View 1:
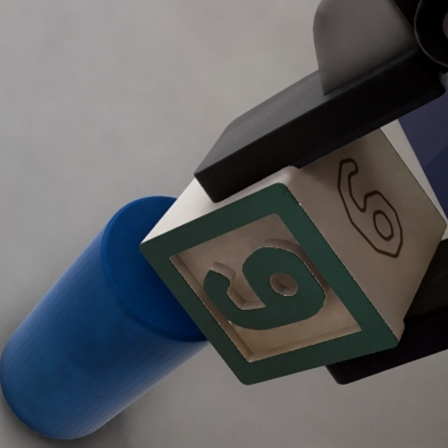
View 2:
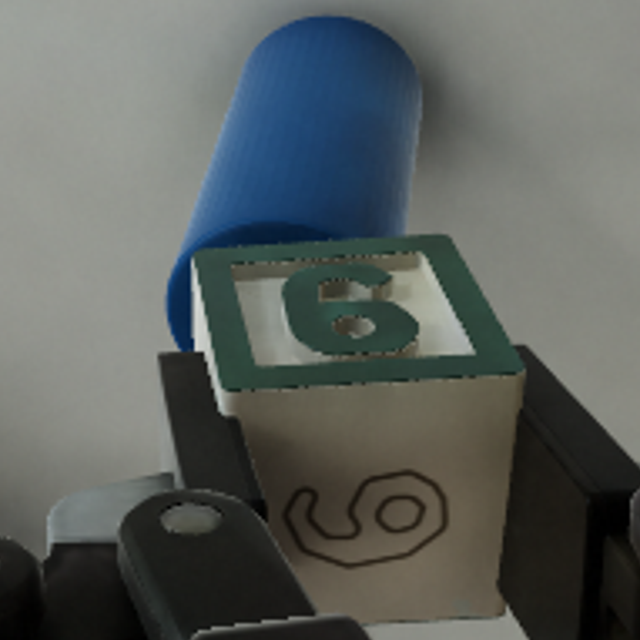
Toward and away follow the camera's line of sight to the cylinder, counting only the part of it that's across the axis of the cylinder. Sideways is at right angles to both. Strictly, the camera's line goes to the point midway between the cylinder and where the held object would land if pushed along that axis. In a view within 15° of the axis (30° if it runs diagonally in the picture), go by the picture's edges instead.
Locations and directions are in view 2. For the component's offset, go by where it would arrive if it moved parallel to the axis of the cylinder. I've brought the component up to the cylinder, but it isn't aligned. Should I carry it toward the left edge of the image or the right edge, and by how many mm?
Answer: The left edge, 5.6 mm

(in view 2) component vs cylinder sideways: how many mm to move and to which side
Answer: 5.6 mm, left

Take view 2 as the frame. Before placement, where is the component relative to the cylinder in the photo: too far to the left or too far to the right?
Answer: It's too far to the right.

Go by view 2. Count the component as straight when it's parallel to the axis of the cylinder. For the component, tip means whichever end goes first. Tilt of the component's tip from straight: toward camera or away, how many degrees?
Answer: Away, 9°

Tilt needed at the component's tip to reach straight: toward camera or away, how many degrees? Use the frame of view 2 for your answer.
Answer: Toward, 9°

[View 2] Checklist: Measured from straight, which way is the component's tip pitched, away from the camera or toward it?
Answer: The tip is pitched 9° away from the camera.

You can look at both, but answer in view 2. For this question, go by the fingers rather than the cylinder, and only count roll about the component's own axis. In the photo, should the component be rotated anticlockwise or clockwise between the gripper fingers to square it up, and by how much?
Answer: It should be rotated 2° clockwise between the fingers.

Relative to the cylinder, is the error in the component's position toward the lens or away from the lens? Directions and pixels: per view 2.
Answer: Toward the lens

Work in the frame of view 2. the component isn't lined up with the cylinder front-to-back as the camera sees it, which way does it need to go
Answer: back, away from the camera

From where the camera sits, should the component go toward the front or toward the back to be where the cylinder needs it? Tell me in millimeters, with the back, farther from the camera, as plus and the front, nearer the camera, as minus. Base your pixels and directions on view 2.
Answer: +2.2 mm

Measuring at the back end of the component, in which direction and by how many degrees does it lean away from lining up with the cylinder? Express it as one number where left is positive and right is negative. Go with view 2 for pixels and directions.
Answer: -15°

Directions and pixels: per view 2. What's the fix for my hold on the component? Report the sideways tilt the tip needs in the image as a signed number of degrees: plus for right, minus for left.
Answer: 15°
